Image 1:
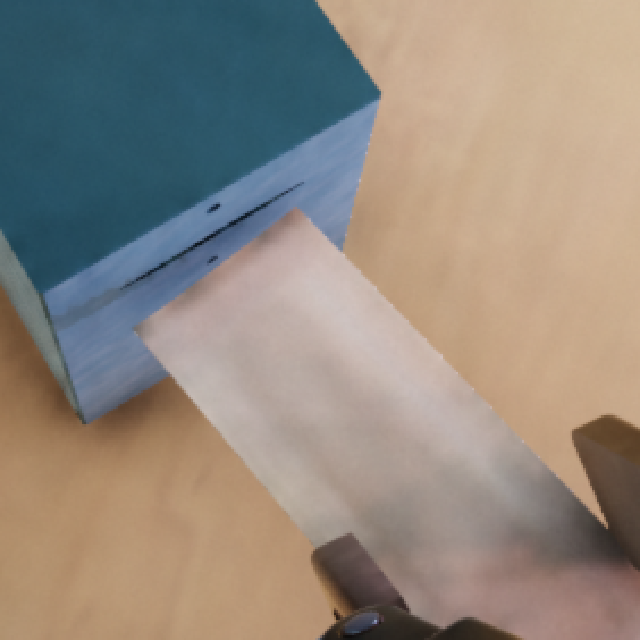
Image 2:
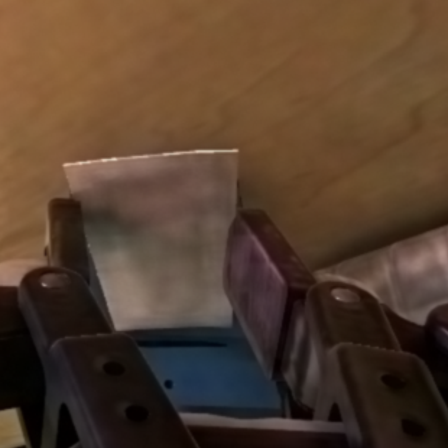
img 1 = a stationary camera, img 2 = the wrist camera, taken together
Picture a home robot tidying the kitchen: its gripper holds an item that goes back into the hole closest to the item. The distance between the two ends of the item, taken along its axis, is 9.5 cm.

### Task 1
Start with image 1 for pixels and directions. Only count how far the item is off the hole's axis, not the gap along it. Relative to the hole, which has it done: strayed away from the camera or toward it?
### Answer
away

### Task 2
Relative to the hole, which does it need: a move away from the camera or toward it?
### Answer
toward

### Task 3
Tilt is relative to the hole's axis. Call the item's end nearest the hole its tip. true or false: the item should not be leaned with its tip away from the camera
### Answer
true

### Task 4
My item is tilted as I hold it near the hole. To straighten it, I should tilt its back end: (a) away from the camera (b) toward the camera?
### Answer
a

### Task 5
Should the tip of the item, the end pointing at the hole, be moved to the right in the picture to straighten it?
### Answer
Yes

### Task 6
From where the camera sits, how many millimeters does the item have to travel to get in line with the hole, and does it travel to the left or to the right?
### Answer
2.5 mm, to the right

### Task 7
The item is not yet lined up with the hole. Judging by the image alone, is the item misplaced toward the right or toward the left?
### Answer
Toward the left

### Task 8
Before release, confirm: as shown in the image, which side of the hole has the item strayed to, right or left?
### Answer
Left
